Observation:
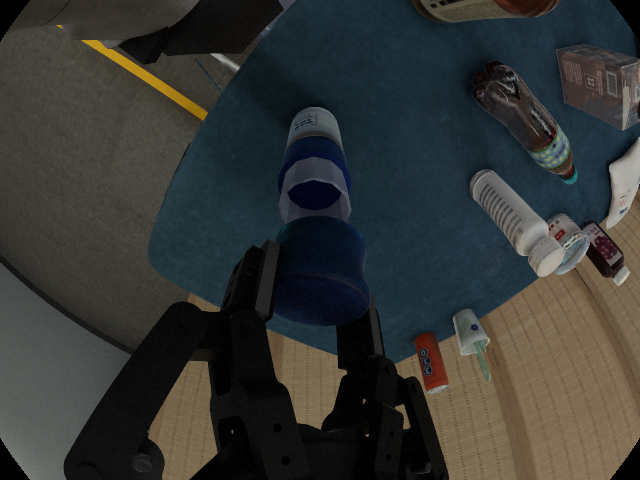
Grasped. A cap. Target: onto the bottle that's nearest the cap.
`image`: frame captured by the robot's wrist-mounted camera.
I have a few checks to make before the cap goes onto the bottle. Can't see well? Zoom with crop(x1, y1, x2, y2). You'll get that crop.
crop(200, 140, 390, 330)
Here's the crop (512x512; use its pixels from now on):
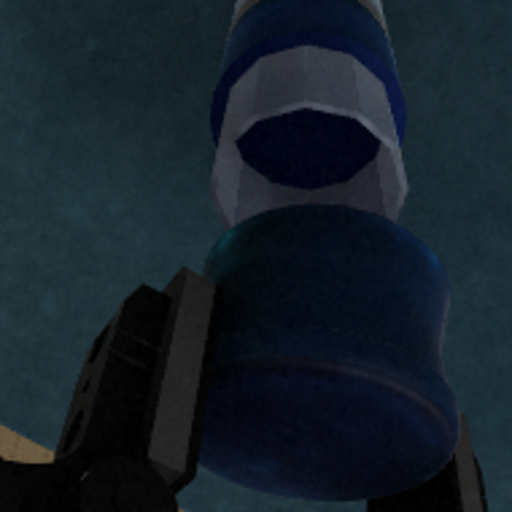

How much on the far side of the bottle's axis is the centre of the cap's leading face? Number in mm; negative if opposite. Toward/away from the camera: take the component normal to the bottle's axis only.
11

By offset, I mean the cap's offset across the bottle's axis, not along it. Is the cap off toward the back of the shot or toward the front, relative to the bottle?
Toward the back

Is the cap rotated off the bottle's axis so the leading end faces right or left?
Right

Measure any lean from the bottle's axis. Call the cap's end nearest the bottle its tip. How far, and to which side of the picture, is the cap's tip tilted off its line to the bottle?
6° to the right

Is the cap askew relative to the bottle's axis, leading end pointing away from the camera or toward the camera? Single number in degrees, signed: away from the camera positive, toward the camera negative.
-8

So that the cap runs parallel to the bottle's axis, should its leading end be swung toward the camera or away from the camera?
Away
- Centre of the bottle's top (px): [308, 191]
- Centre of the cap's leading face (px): [325, 294]
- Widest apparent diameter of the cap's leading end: 247 px
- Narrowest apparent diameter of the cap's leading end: 162 px
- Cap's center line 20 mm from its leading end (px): [315, 383]
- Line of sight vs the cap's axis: 50°
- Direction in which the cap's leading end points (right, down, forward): [0.08, -0.73, 0.67]

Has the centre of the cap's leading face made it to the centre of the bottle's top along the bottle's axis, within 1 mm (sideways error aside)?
No
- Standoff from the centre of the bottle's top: 18 mm
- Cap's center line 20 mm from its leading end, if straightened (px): [328, 373]
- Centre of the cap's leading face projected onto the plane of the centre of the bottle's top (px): [323, 237]
